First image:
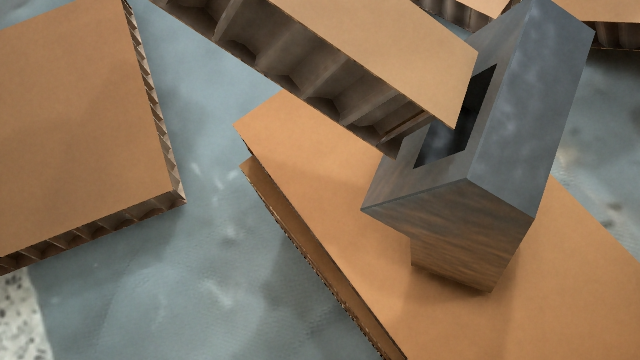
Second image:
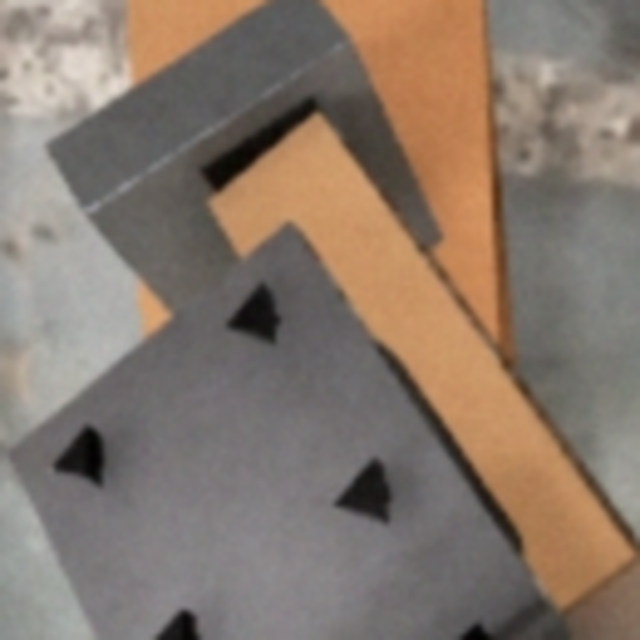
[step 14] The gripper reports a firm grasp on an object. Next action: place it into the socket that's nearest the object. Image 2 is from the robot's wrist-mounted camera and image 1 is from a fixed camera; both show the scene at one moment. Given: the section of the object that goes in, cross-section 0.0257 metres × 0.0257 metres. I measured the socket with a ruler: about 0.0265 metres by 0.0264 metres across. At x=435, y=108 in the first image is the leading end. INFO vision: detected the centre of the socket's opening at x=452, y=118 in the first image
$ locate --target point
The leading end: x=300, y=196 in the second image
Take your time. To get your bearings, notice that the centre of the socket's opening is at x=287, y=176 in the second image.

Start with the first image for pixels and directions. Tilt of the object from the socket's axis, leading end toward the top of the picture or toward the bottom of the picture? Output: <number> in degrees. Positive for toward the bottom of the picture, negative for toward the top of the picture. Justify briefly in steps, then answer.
Leading end at x=435, y=108
30 mm back along its center line: x=345, y=45
If it were straight, that would be at x=341, y=50
The difference has a component of 6.8 px toward the top of the picture
At about 3.97 px/mm, that's 6.8 / 3.97 = 1.7 mm
Its tail end leans asin(1.7 / 30) = 3° that way, so its leading end points toward the bottom of the picture
=> 3

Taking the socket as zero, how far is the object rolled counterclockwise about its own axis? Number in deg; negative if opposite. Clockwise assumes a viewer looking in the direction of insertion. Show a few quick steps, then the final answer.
Across its leading end, its midline runs from x=422, y=146 to x=447, y=73
Matched to the socket, that would run from x=417, y=148 to x=451, y=70
So it's rolled about 9° counterclockwise
=> 9

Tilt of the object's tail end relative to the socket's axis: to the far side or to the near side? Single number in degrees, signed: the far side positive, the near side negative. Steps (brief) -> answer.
Leading end at x=435, y=108
30 mm back along its center line: x=345, y=45
If it were straight, that would be at x=341, y=50
The difference has a component of 0.7 px to the near side
At about 0.63 px/mm, that's 0.7 / 0.63 = 1.1 mm
Its tail end leans asin(1.1 / 30) = 2° that way, so its leading end points to the far side
=> -2
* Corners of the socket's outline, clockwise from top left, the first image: x=443, y=93, x=497, y=62, x=464, y=150, x=412, y=169
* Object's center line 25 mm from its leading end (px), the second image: x=355, y=279
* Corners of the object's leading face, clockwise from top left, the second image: x=207, y=201, x=318, y=110, x=386, y=190, x=284, y=273
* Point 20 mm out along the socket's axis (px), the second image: x=334, y=242
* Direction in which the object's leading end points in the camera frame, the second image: [-0.46, -0.70, 0.55]
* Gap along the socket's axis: 5.8 mm
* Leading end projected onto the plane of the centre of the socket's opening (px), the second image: x=287, y=177
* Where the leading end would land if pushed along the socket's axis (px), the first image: x=452, y=118

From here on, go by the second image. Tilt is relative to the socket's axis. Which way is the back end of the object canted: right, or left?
It's canted left.

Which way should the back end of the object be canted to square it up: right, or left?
It should be canted right.
